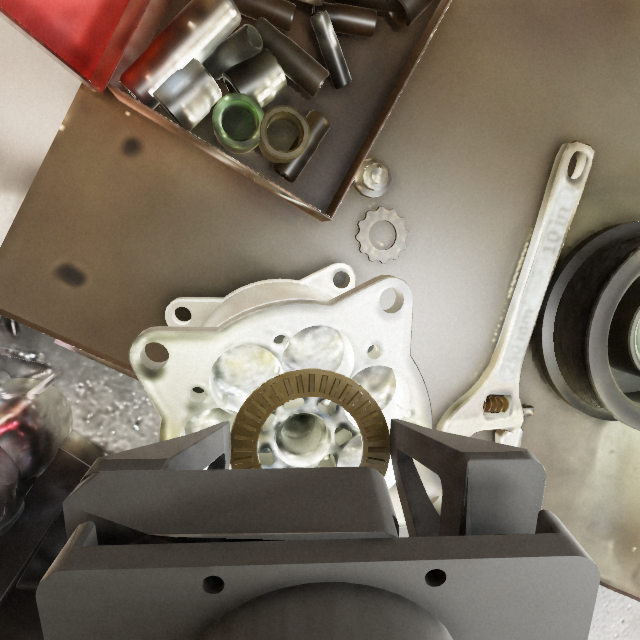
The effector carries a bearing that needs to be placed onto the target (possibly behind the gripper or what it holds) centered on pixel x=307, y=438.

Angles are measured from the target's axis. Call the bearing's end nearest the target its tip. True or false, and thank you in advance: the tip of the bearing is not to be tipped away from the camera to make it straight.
True

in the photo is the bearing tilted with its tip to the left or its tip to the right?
right
